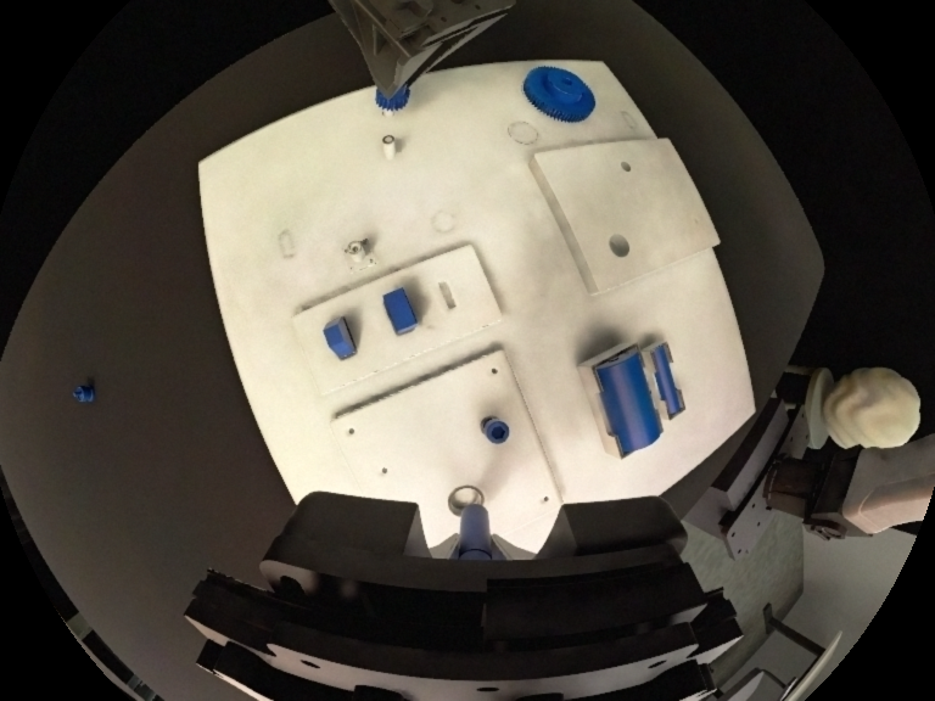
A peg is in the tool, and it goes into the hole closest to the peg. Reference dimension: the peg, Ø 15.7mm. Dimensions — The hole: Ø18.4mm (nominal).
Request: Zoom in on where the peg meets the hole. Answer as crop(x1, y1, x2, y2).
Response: crop(410, 450, 540, 580)
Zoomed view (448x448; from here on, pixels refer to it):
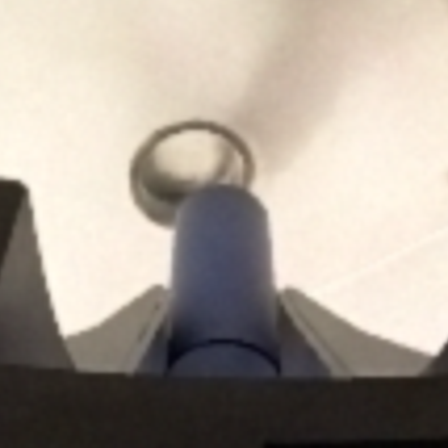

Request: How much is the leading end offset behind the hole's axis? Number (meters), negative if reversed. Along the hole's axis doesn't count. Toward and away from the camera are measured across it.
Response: 0.0028

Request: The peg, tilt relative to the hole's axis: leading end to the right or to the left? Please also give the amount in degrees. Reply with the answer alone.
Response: 10° right

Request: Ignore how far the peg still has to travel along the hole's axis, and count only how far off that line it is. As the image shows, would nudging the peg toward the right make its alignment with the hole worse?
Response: Yes

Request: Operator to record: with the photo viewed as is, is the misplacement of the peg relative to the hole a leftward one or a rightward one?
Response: Rightward
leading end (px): [222, 225]
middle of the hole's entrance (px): [193, 177]
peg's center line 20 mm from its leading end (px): [222, 282]
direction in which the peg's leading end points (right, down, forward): [0.02, 0.03, 1.00]
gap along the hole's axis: 0.0159 m
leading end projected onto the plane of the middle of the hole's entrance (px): [206, 187]
